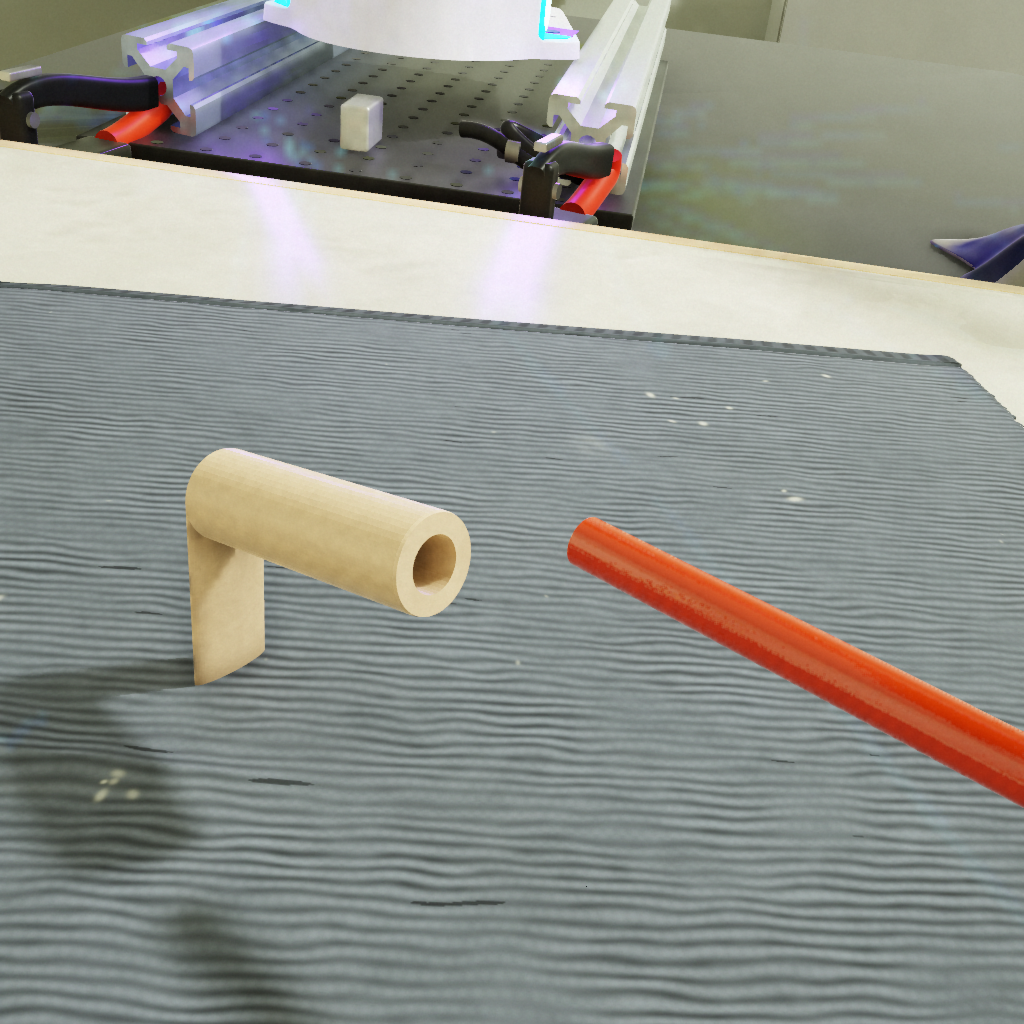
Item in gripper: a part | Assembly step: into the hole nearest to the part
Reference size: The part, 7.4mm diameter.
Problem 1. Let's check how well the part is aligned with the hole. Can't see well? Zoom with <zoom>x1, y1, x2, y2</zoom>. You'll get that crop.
<zoom>330, 320, 840, 830</zoom>
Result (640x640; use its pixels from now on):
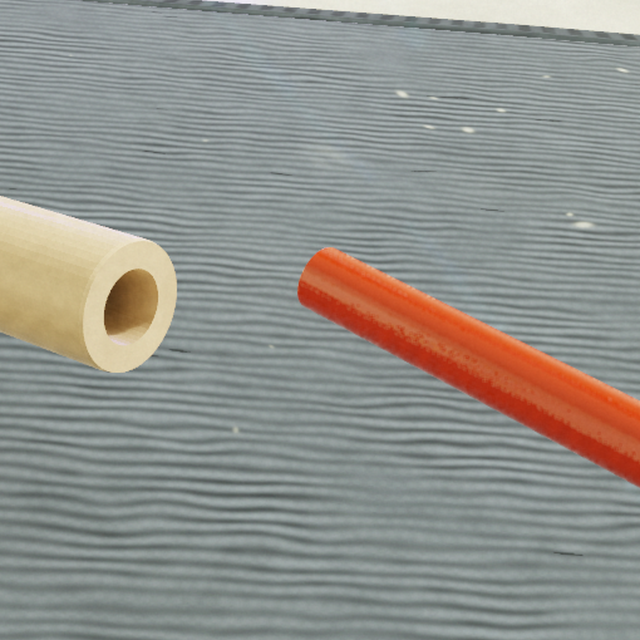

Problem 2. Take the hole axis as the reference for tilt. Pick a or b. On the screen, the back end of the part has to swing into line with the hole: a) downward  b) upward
b

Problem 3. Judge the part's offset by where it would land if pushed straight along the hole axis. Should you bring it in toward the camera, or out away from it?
In toward the camera

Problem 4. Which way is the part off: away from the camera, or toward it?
away
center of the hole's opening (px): (131, 307)
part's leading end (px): (318, 277)
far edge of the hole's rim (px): (155, 313)
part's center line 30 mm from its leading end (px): (546, 395)
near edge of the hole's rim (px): (106, 300)
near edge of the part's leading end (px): (301, 271)
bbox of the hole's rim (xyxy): [103, 268, 158, 345]
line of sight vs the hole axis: 50 degrees
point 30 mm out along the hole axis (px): (337, 376)
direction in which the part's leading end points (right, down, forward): [-0.72, -0.38, 0.58]
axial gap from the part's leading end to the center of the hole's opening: 22 mm
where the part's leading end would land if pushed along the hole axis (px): (173, 235)
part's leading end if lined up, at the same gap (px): (276, 356)
